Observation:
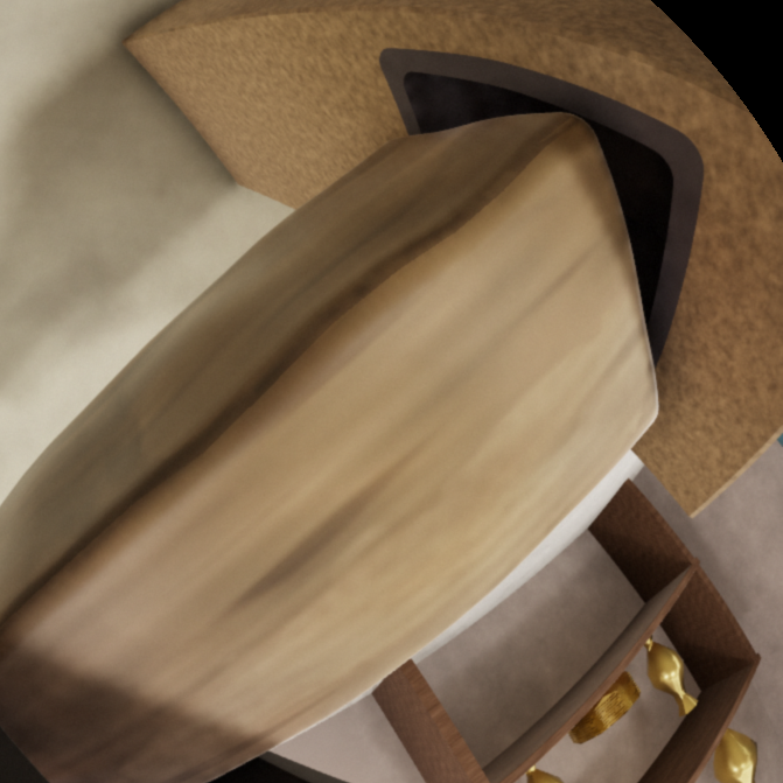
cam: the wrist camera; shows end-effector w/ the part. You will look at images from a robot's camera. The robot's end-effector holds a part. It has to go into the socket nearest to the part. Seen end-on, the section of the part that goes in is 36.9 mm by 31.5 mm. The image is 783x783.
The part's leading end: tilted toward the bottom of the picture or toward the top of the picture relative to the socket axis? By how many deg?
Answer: 0 deg

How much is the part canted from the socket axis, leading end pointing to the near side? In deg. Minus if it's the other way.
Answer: 0

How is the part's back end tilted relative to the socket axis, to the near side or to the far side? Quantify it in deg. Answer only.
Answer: 0 deg

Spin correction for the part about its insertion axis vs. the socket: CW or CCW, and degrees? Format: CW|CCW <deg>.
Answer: CW 23

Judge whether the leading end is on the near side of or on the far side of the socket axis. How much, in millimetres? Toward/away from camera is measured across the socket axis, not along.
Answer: near side, 1.9 mm

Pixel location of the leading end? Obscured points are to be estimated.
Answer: x=541, y=257

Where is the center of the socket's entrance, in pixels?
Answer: x=536, y=234

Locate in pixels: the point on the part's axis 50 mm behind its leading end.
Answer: x=223, y=542

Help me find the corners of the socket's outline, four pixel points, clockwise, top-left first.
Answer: x=395, y=65, x=681, y=162, x=621, y=401, x=459, y=276

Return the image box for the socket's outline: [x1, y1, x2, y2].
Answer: [395, 65, 681, 401]

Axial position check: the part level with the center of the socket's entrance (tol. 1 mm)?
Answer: no

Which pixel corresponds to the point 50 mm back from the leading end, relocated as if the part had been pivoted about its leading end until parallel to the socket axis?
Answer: x=222, y=540

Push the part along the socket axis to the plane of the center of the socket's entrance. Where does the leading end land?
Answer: x=556, y=243
